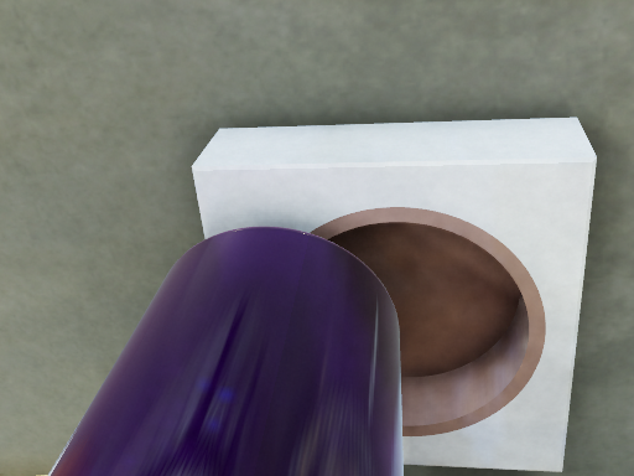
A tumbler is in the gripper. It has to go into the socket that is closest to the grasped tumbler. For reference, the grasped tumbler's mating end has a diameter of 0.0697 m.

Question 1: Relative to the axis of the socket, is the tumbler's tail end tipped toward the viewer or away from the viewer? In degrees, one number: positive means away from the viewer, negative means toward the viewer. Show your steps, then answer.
If it were straight, the tumbler would be seen about 38° from end-on
It's seen about 42° from end-on
Its tail end leans 42 - 38 = 4° away from the viewer, so its leading end points toward the viewer
Answer: 4

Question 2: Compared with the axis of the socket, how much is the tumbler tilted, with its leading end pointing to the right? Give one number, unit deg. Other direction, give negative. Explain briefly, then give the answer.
Leading end at (279, 321)
30 mm back along its center line: (259, 400)
If it were straight, that would be at (256, 393)
The difference has a component of 4.0 px to the right
At about 4.03 px/mm, that's 4.0 / 4.03 = 1.0 mm
Its tail end leans asin(1.0 / 30) = 2° that way, so its leading end points to the left
Answer: -2

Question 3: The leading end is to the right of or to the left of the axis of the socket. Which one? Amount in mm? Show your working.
Leading end at (279, 321), socket at (399, 332)
Gap along the axis ≈ 3.4 mm
Pushed straight in, it lands at (281, 314)
Its miss has a component of 119.4 px to the left
Scale that way ≈ 3.51 px/mm
Offset = 119.4 / 3.51 = 34.0 mm
Answer: left, 34.0 mm

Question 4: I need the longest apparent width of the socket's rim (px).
252 px

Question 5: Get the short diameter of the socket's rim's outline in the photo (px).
202 px

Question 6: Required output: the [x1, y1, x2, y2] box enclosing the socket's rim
[277, 222, 528, 425]

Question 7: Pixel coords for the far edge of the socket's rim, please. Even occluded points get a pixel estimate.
(376, 422)

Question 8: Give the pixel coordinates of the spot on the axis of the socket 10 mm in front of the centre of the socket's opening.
(398, 354)

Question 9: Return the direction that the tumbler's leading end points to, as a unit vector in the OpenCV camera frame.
[0.12, -0.56, 0.82]

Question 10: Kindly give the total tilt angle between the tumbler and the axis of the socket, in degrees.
5 degrees
